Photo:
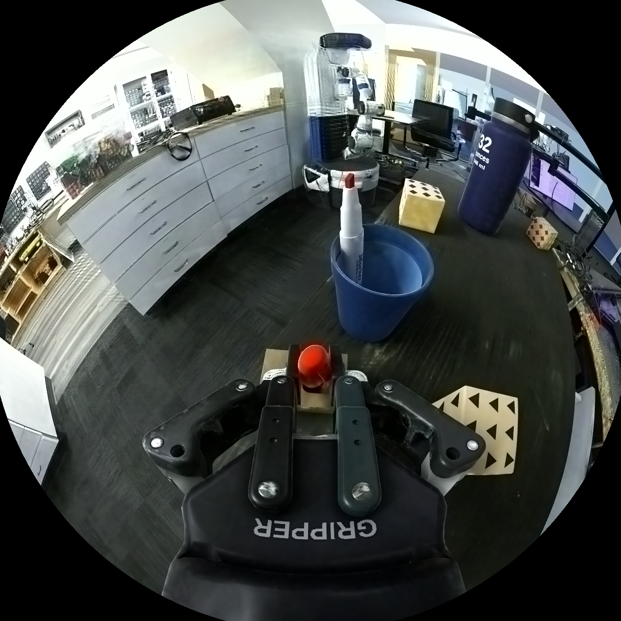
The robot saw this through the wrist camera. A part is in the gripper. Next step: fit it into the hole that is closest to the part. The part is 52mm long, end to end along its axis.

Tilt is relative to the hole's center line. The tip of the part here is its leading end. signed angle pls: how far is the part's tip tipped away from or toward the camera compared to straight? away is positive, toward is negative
+6.0°
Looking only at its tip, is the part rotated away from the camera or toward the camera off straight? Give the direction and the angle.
Away from the camera, 6.0°
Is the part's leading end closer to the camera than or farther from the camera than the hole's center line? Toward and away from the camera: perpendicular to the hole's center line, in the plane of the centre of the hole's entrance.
farther
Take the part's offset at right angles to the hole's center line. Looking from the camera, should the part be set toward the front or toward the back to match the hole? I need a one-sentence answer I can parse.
It should be set toward the front.
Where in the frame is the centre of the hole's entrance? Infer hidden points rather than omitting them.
x=317, y=380
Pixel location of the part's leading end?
x=317, y=376
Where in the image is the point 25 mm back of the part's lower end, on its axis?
x=316, y=368
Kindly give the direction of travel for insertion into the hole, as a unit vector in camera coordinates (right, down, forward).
[0.06, 0.55, 0.83]
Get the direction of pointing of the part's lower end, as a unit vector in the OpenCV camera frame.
[0.05, 0.46, 0.89]
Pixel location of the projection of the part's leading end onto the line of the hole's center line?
x=317, y=379
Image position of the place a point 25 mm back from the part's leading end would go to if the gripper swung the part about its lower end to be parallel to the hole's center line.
x=315, y=364
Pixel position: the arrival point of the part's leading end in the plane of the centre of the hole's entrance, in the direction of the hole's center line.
x=317, y=377
